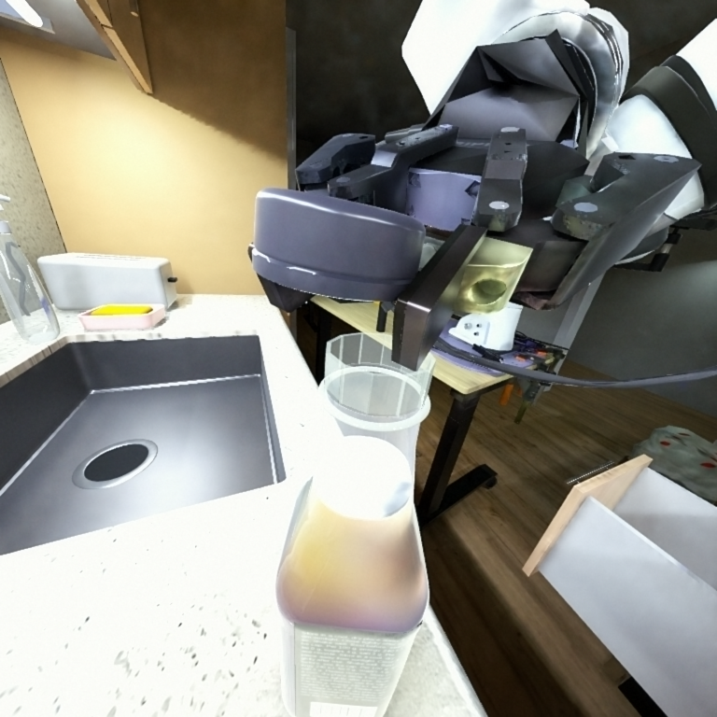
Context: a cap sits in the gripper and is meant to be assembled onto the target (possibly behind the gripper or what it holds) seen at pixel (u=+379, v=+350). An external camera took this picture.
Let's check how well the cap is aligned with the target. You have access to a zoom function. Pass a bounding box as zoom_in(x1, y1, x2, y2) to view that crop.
zoom_in(190, 180, 560, 550)
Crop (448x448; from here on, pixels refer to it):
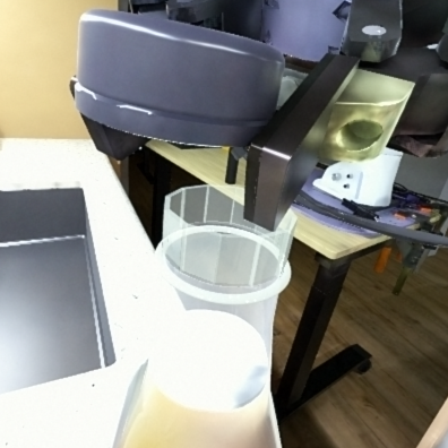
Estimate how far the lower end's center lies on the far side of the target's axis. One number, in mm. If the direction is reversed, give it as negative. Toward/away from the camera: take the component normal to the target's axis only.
-7.5
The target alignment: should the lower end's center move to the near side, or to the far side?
Far side
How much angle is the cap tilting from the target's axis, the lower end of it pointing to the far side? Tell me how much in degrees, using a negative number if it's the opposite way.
+4
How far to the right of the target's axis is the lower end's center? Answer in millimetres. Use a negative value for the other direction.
-14.1
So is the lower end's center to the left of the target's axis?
Yes
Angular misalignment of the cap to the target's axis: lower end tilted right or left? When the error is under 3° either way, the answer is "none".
Left
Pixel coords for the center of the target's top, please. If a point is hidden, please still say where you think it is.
(229, 206)
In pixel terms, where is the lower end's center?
(178, 117)
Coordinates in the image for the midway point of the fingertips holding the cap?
(161, 157)
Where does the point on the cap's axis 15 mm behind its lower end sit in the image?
(189, 37)
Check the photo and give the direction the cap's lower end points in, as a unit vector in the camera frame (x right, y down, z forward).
[-0.17, 0.87, 0.46]
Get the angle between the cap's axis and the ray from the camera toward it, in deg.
79°
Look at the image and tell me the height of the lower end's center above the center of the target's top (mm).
22.1 mm
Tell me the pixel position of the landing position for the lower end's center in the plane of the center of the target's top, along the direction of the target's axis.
(172, 212)
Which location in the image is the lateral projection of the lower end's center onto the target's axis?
(241, 120)
